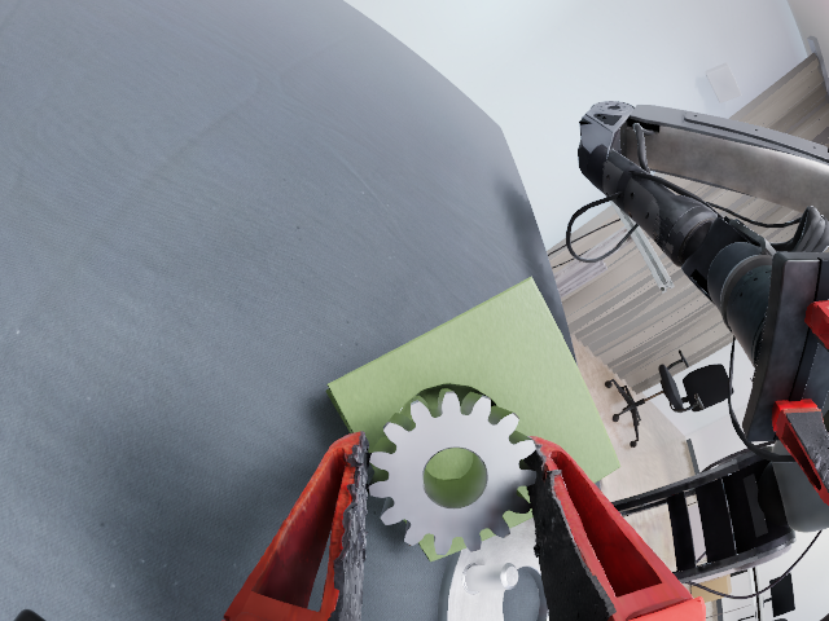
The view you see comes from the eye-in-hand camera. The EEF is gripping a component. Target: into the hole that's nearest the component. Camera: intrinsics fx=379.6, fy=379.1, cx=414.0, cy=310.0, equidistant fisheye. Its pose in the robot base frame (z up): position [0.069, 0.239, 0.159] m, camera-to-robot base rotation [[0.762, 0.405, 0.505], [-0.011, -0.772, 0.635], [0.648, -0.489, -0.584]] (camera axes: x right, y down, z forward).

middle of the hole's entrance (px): (450, 441)
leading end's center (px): (448, 457)
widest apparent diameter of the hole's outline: 117 px
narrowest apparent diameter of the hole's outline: 110 px
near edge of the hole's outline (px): (449, 383)
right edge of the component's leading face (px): (516, 453)
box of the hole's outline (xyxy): [391, 383, 508, 493]
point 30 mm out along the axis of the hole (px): (450, 469)
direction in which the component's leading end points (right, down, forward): [0.02, 0.18, 0.98]
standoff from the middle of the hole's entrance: 25 mm
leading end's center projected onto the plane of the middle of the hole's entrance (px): (448, 435)
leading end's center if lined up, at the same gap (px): (450, 464)
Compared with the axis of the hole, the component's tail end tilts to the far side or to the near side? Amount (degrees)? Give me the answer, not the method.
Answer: near side, 7.0°
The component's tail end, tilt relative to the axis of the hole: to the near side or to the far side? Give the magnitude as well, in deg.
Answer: near side, 7.0°
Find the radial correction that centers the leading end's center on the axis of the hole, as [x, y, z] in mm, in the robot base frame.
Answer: [1.4, -1.9, -0.5]
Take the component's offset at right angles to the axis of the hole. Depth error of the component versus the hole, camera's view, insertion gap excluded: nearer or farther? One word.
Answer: nearer
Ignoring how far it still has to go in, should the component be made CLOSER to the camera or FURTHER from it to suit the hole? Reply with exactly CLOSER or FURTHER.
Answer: FURTHER
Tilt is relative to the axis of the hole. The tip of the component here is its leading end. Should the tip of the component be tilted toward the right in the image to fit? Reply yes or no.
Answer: yes
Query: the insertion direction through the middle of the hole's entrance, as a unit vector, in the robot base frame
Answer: [0.59, 0.59, -0.55]
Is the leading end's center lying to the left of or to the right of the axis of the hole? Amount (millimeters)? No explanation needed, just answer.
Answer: left, 1 mm
